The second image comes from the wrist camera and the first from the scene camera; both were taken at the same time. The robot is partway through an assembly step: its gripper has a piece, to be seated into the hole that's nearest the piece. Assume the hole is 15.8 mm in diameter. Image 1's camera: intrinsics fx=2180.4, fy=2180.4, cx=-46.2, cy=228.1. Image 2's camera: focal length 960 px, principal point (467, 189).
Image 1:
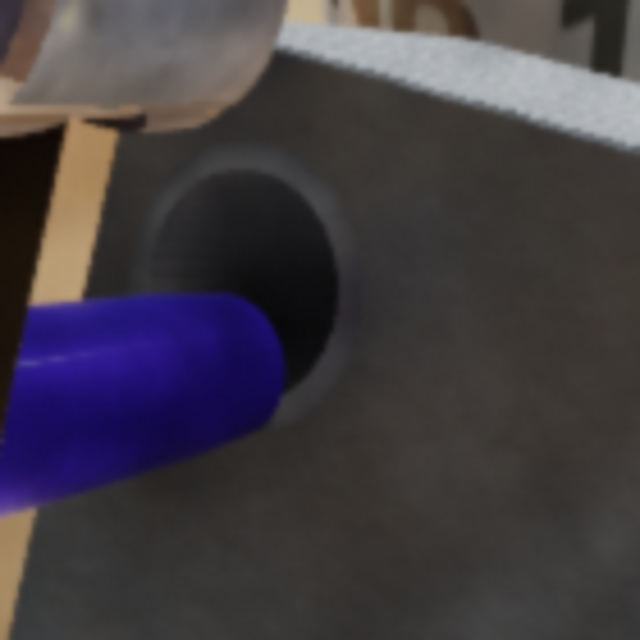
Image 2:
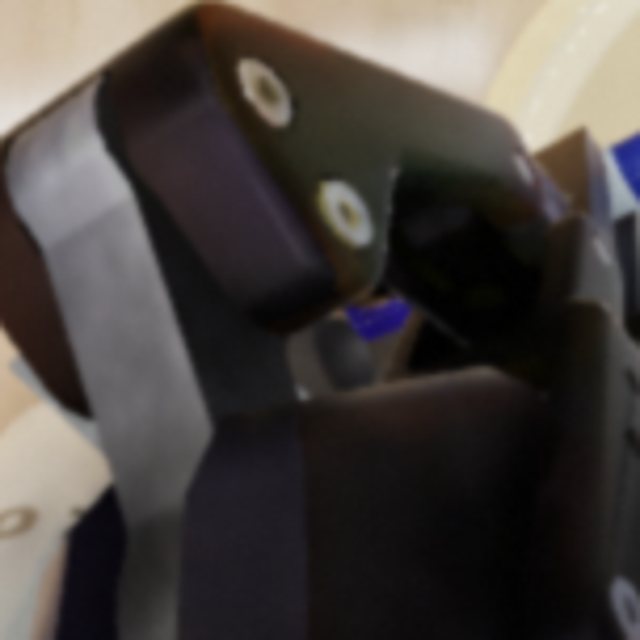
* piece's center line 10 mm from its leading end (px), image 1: (124, 385)
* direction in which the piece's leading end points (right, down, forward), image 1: [0.72, -0.08, 0.69]
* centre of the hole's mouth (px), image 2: (348, 356)
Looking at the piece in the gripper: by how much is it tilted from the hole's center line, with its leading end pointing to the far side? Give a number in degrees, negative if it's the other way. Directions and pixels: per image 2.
-4
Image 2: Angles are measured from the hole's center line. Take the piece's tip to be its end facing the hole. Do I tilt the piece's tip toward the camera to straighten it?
No.
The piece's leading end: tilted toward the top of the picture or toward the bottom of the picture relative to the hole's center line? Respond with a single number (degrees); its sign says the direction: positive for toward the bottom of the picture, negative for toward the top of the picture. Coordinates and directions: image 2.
2
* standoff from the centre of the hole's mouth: 5 mm
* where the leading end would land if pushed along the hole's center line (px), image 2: (340, 328)
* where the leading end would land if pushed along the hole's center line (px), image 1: (273, 361)
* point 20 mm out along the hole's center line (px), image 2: (436, 315)
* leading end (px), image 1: (226, 365)
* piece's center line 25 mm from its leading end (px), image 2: (473, 258)
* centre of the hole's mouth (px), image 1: (240, 286)
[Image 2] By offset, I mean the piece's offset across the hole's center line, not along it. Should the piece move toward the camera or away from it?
toward
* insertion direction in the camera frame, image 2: [-0.83, 0.43, 0.36]
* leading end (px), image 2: (361, 318)
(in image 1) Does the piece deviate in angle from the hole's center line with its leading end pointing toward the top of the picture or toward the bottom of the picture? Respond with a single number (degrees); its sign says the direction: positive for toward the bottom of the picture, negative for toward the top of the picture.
-4
